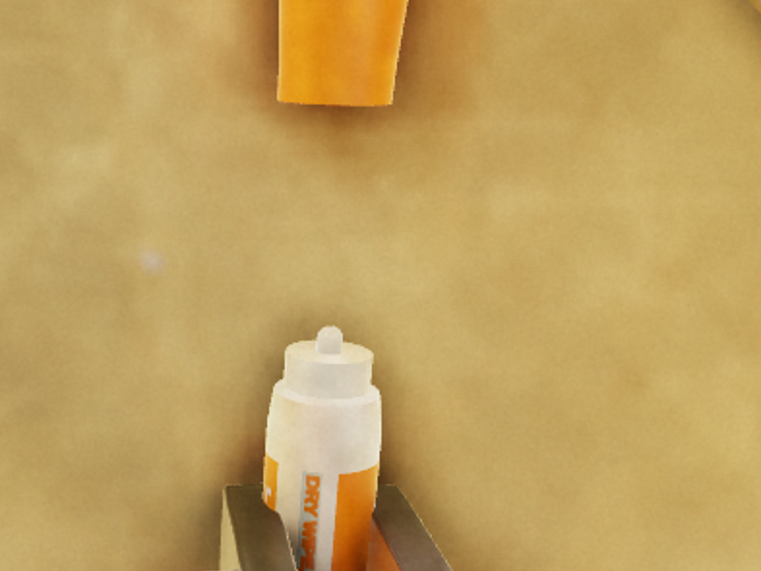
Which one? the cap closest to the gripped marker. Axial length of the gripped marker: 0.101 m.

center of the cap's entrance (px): (334, 101)
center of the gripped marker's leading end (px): (330, 326)
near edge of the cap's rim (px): (333, 104)
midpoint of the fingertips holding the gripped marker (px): (305, 537)
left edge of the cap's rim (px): (282, 99)
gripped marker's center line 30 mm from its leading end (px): (317, 511)
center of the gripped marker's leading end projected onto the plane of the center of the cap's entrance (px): (351, 102)
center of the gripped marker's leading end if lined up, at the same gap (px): (314, 325)
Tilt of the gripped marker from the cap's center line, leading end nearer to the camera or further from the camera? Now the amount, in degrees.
further, 1°
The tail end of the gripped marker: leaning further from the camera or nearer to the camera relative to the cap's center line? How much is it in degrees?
nearer, 1°
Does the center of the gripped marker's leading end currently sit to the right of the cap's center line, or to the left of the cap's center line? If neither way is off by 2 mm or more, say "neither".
right
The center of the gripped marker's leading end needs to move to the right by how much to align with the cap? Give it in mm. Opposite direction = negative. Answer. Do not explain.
-2.4
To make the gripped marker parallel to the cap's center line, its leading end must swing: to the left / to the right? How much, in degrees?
right, 1°
